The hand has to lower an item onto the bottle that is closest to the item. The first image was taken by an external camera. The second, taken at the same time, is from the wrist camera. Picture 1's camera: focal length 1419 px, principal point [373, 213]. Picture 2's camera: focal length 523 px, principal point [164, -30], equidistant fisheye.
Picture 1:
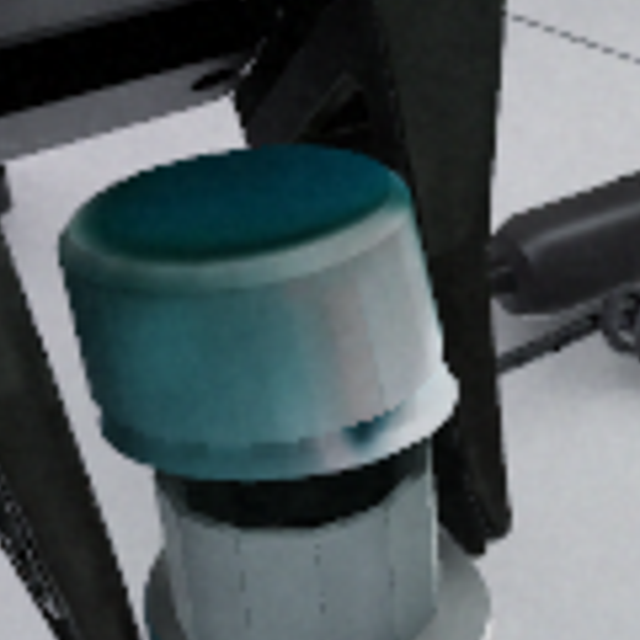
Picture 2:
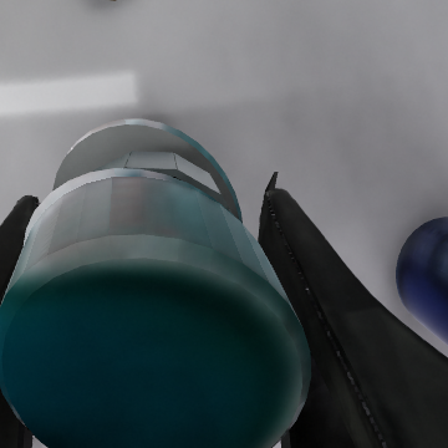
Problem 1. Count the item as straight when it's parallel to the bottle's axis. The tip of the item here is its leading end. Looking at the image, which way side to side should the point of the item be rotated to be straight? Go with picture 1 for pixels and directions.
Left

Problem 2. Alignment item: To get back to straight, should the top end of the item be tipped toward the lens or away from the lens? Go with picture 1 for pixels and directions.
The top end should be tipped 9° toward the lens.

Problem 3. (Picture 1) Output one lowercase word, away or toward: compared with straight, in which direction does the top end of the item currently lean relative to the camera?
away

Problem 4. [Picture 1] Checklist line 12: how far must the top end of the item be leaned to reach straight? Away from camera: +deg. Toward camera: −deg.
-9°

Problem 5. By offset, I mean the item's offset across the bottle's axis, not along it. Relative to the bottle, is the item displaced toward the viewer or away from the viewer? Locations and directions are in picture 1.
Away from the viewer

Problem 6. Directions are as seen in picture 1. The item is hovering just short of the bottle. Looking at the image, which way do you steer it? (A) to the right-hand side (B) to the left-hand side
A
